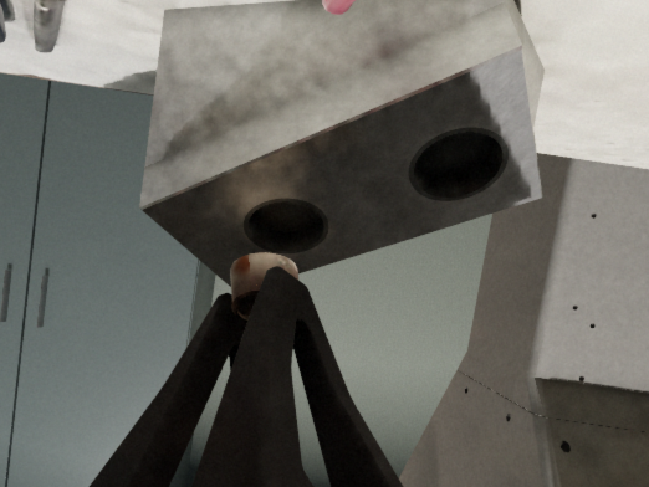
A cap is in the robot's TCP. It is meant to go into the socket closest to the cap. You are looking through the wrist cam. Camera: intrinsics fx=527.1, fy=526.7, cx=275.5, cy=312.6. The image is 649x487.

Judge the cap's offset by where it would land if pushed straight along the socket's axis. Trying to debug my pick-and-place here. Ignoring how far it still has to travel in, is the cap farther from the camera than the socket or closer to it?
Closer
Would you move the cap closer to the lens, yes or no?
No
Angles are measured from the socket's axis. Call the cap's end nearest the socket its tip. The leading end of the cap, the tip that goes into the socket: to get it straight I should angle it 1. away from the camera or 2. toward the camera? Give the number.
1
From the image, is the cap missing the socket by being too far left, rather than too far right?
Yes
